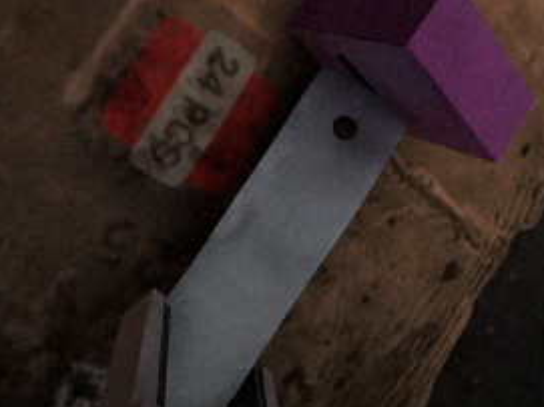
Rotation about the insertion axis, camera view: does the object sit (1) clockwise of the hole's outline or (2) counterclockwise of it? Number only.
2
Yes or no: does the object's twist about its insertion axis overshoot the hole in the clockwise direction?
No
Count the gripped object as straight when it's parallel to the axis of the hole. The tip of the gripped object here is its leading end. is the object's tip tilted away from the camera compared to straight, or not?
yes
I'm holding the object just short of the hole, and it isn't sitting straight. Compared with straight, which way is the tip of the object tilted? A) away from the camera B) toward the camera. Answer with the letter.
A
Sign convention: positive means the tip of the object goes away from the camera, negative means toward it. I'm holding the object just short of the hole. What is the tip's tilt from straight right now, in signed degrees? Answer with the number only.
5
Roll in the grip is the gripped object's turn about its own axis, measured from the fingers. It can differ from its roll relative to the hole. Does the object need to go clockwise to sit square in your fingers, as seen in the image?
Yes
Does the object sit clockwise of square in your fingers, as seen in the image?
No
